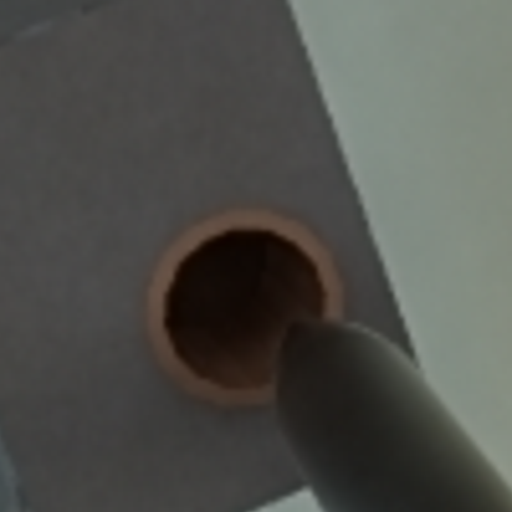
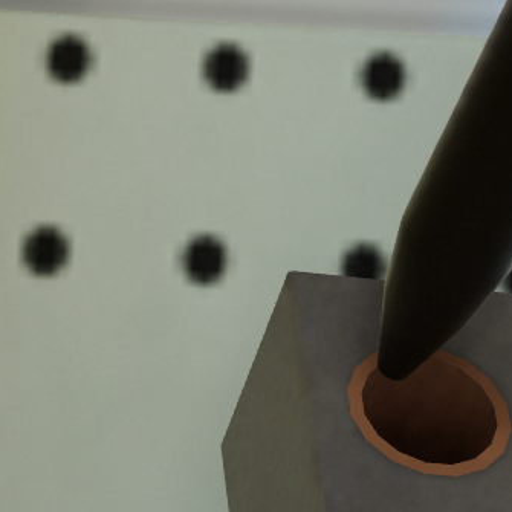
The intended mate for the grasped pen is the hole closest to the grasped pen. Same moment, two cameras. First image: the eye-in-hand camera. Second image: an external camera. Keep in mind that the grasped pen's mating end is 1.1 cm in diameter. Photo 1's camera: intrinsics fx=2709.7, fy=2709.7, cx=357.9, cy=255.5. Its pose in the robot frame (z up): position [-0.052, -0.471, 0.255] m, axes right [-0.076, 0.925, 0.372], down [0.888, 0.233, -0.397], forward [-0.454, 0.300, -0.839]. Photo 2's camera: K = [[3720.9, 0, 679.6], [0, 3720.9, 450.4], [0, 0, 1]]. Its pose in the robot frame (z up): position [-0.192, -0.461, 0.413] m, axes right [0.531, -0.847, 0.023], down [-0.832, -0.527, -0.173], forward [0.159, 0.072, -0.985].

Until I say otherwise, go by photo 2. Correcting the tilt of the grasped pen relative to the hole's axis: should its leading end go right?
yes
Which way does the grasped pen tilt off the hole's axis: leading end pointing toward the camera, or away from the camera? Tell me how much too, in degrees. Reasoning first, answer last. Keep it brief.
If it were straight, the grasped pen would be seen about 44° from end-on
It's seen about 48° from end-on
Its rear end leans 48 - 44 = 4° away from the camera, so its leading end points toward the camera
So: 4° toward
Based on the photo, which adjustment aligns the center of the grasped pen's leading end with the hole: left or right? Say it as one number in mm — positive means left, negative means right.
-4.7
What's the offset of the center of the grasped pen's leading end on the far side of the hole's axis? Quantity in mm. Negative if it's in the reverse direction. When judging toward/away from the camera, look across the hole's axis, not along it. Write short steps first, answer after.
Photo 2: leading end at (393, 367), hole at (429, 409)
Photo 1: leading end at (304, 337), hole at (245, 308)
Let g be the gap along the axis, d the offset away from photo 2's camera, and s the offset to the right in photo 2
s ≈ -4.7 mm
In photo 2 it looks 2.2 mm out along the axis: 0.7 g + 0.72 d + 0.01 s = 2.2
In photo 1 it looks -1.7 mm across the axis (down is positive): 0.74 d + 0.67 s = -1.7
Solving: g = 1.2 mm, d = 2.0 mm
So: 2.0
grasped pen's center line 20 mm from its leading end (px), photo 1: (357, 413)
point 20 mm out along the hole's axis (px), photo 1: (305, 368)
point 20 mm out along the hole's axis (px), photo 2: (492, 268)
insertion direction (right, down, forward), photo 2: [-0.33, 0.63, 0.70]
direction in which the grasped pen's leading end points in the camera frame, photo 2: [-0.38, 0.65, 0.66]
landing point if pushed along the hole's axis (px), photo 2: (389, 376)
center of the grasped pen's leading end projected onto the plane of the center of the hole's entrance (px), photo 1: (300, 333)
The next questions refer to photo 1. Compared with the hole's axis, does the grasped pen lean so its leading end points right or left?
right
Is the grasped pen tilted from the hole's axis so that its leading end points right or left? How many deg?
3° right
